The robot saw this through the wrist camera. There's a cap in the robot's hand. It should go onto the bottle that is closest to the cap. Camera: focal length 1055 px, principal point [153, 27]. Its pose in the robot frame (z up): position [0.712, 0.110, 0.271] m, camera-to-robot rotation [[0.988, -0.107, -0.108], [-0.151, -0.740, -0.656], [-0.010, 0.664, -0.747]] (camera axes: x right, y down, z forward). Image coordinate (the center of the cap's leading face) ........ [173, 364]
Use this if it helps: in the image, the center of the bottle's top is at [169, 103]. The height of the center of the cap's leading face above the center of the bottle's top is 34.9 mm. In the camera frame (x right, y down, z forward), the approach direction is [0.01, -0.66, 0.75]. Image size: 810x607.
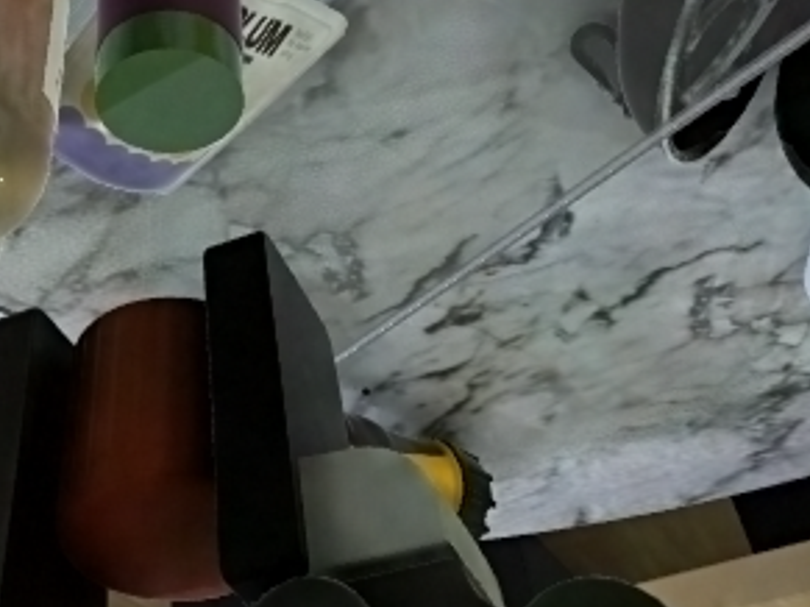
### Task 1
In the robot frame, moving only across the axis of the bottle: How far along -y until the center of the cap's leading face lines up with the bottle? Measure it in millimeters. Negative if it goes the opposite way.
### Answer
-7.9

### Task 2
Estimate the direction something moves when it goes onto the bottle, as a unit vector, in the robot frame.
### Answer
[0.00, 0.00, -1.00]

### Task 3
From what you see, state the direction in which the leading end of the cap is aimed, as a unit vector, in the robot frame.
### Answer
[-0.01, -0.14, -0.99]

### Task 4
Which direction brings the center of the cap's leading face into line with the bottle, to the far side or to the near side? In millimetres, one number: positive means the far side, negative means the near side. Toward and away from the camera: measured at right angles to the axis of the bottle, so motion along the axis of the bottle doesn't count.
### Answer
-7.9

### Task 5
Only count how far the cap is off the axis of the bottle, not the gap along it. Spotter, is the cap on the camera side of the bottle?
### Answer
No

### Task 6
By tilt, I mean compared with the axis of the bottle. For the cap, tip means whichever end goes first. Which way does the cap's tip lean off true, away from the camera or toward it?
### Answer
Away
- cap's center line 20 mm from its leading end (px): [172, 526]
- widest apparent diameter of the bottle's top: 150 px
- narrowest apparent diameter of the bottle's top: 105 px
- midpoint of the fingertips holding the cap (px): [159, 325]
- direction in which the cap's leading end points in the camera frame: [0.02, -0.55, 0.83]
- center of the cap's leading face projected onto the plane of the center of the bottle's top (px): [172, 142]
